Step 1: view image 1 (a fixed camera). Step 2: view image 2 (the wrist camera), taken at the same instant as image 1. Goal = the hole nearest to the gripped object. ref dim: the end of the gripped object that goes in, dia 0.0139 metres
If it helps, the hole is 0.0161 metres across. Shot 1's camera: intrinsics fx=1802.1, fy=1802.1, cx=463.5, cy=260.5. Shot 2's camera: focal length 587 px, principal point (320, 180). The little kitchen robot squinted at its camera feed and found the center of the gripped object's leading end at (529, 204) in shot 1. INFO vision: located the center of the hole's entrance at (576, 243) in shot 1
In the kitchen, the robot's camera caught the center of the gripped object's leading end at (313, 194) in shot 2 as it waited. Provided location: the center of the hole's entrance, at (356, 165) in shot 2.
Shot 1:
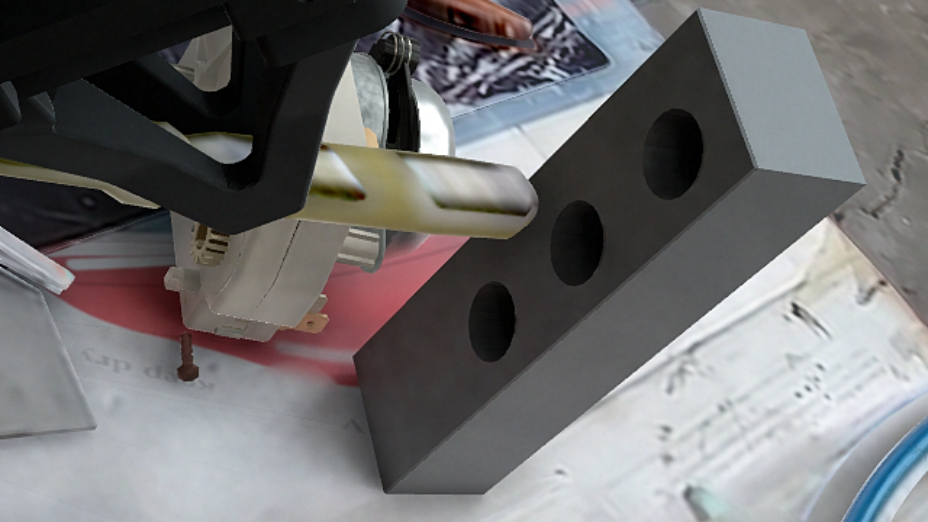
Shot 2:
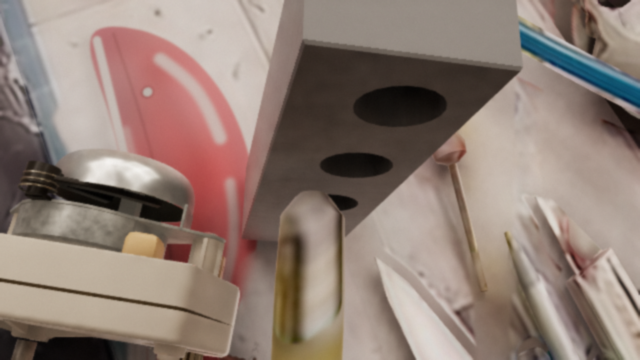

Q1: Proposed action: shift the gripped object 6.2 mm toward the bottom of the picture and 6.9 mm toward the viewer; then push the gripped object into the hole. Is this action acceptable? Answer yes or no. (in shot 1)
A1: Yes. It's already straight, so go ahead.
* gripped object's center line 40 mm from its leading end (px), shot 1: (342, 184)
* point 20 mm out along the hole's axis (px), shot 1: (488, 233)
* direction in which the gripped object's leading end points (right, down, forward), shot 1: [0.84, 0.07, 0.54]
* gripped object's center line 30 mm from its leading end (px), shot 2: (307, 336)
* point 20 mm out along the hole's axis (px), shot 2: (355, 255)
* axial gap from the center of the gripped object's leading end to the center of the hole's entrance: 6.7 mm
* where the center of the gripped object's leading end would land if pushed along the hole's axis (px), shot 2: (314, 165)
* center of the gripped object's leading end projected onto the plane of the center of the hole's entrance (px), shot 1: (558, 208)
